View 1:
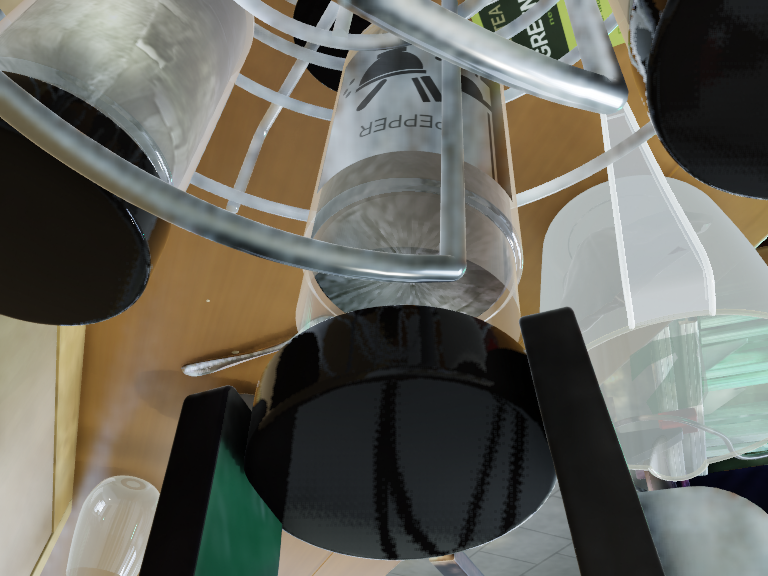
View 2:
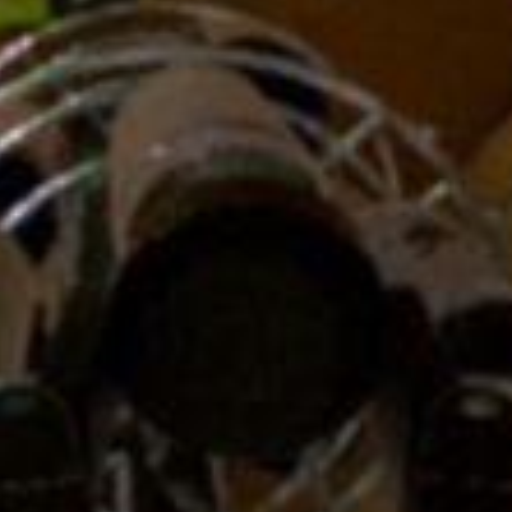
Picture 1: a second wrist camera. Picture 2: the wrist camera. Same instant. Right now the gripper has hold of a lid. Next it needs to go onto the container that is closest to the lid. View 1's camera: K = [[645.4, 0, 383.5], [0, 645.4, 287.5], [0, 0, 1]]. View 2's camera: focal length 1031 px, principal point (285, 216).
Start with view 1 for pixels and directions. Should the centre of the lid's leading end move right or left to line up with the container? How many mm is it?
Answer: 0.5 mm right
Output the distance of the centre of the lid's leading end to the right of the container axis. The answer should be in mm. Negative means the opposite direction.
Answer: -0.5
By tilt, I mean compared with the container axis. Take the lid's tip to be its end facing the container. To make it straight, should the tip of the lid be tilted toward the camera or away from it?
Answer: The tip should be tilted 7° toward the camera.
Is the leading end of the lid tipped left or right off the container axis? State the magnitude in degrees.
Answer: 5° left
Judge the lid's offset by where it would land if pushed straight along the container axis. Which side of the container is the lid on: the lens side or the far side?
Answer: the lens side
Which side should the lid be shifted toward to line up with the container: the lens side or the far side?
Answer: the far side
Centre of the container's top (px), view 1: (410, 273)
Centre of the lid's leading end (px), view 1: (399, 412)
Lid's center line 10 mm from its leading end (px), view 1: (402, 467)
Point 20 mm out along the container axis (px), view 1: (405, 355)
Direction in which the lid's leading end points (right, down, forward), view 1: [-0.02, -0.63, 0.78]
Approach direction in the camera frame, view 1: [0.07, -0.72, 0.69]
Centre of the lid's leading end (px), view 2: (247, 303)
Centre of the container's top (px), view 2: (226, 229)
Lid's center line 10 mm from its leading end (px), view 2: (248, 333)
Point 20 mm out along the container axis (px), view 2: (239, 264)
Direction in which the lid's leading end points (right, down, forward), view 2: [-0.04, -0.38, 0.92]
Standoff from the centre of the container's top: 33.0 mm
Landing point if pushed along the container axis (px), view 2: (225, 240)
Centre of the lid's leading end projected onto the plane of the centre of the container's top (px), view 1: (408, 265)
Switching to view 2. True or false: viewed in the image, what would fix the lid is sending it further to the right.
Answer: True
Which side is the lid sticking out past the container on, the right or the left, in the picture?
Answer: left
